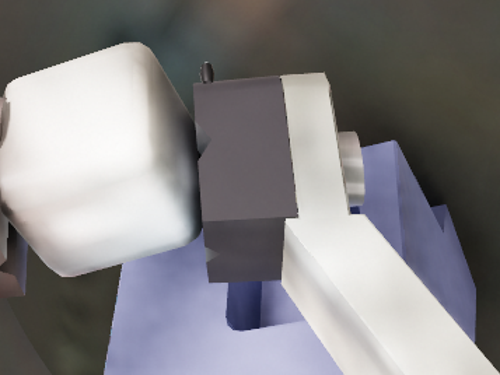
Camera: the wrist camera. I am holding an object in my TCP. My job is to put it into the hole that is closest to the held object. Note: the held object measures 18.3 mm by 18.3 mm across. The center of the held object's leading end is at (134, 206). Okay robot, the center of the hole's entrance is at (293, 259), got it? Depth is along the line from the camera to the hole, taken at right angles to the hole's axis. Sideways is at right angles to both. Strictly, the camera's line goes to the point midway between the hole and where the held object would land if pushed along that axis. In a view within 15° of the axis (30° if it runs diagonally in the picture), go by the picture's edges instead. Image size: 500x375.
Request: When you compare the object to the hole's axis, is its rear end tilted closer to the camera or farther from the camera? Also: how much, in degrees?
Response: closer, 5 deg
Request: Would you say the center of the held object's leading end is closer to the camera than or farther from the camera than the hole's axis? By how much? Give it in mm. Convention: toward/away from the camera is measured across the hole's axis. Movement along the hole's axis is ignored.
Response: closer, 4 mm
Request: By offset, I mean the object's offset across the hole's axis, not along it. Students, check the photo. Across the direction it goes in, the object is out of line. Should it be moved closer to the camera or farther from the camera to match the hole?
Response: Farther
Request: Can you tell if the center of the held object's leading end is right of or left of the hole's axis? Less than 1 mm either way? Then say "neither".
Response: left
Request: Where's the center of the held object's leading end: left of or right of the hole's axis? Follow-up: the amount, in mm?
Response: left, 12 mm
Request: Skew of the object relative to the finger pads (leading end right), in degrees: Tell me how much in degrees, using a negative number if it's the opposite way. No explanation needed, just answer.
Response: 19
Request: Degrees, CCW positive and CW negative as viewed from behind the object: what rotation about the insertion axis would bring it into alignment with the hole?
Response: -7°
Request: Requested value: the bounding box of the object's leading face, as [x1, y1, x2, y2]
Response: [62, 130, 210, 288]
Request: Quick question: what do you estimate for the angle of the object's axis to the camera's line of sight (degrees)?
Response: 44 deg
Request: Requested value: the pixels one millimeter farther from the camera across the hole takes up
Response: 5.8
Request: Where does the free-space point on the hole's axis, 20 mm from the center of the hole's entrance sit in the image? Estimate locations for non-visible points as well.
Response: (232, 165)
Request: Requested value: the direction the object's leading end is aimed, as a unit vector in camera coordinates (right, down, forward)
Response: [0.39, 0.71, 0.58]
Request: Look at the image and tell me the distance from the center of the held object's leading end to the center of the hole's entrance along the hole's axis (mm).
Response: 27 mm
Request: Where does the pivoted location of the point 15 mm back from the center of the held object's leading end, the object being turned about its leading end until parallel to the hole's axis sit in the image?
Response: (70, 122)
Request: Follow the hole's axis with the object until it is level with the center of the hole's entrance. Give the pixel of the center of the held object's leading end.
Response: (232, 334)
